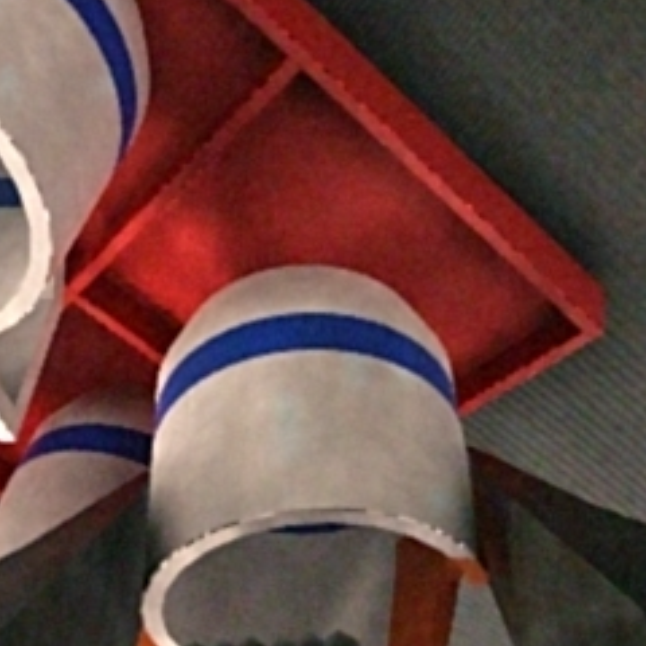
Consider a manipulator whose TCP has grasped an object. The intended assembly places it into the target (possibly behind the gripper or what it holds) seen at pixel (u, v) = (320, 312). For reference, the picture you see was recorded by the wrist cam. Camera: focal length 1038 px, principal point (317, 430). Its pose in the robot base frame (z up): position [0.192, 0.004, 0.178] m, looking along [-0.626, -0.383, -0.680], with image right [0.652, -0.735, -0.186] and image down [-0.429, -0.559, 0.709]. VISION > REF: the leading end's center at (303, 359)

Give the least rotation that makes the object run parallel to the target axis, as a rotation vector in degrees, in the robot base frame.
[-12, -7, 0]

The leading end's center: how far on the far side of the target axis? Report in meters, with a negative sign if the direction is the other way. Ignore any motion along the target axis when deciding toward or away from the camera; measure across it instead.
0.001

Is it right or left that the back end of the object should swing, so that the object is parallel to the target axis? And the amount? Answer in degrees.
14° left

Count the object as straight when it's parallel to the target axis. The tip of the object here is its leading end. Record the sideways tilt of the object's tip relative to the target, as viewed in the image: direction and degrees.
Left, 14°

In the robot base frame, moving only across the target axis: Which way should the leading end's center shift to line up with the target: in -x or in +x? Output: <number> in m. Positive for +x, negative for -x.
0.001

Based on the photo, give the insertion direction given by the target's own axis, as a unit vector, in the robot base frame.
[0.00, 0.00, -1.00]

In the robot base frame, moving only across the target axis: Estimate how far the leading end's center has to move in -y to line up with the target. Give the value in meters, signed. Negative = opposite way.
0.000
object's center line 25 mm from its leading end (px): (308, 456)
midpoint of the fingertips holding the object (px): (309, 473)
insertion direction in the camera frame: [0.19, -0.71, 0.68]
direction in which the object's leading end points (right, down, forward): [-0.05, -0.75, 0.66]
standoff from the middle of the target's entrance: 0.014 m
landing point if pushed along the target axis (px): (316, 313)
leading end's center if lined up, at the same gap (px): (306, 358)
